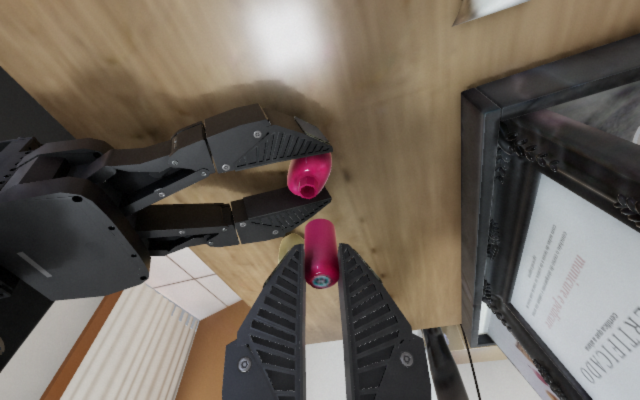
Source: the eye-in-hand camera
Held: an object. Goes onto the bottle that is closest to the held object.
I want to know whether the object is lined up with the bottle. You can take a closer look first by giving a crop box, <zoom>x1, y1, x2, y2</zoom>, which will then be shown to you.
<zoom>230, 120, 410, 300</zoom>
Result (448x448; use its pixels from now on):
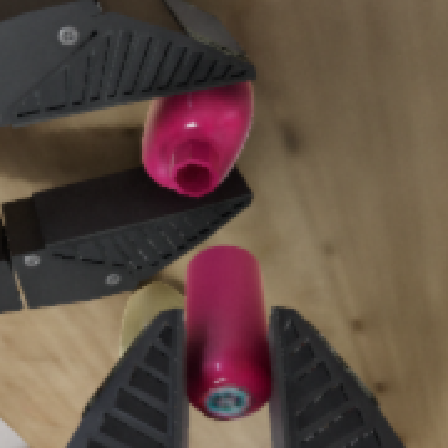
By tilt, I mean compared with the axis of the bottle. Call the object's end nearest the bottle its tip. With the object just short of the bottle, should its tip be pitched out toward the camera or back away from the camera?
Out toward the camera
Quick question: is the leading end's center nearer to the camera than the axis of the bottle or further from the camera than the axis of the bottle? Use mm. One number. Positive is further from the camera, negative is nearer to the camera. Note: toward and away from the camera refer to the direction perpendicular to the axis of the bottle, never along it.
1.2
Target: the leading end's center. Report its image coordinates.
x=223, y=273
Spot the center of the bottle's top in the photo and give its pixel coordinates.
x=193, y=178
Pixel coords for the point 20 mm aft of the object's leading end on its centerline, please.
x=226, y=336
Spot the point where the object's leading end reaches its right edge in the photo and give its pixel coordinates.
x=261, y=272
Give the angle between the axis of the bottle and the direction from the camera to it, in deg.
40
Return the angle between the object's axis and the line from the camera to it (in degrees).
42
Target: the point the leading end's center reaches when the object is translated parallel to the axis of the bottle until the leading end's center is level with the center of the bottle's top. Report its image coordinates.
x=222, y=182
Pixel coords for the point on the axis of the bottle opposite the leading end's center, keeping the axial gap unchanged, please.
x=190, y=269
